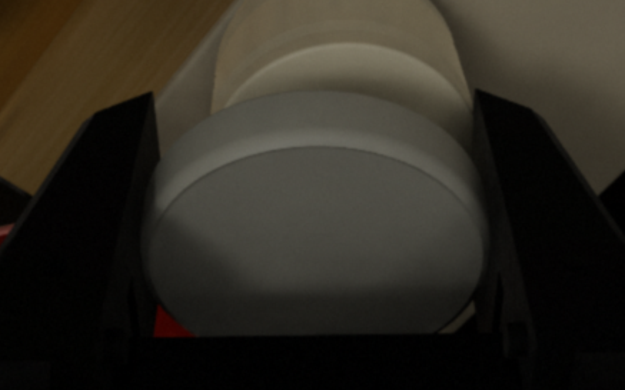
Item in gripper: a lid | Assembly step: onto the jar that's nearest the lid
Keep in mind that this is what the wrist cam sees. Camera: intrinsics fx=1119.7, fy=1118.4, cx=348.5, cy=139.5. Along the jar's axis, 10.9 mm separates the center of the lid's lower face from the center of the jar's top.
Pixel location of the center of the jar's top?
(345, 171)
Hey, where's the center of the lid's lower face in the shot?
(315, 216)
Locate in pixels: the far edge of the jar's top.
(352, 285)
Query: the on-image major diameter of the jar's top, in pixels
278
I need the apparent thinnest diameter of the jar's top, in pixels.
236
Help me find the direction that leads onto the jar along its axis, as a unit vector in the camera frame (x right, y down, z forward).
[-0.05, -0.48, 0.88]
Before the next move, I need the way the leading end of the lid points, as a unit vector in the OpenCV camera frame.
[-0.03, -0.68, 0.73]
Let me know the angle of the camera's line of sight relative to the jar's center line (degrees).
30
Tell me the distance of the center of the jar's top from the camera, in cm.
15.8 cm
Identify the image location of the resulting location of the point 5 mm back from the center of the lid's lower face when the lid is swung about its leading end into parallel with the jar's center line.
(316, 237)
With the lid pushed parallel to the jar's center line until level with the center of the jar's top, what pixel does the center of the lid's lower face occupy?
(314, 175)
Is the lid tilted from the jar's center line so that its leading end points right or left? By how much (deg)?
2° right
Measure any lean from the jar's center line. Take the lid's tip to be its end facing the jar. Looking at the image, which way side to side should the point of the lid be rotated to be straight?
Left
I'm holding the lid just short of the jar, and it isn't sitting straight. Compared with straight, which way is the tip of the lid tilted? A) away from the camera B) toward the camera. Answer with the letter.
B
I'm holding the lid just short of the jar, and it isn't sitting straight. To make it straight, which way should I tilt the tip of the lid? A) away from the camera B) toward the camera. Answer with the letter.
A
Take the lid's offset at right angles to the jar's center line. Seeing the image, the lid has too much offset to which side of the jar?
The left
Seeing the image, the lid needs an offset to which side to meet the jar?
The right
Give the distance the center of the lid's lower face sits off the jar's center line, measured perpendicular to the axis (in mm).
4
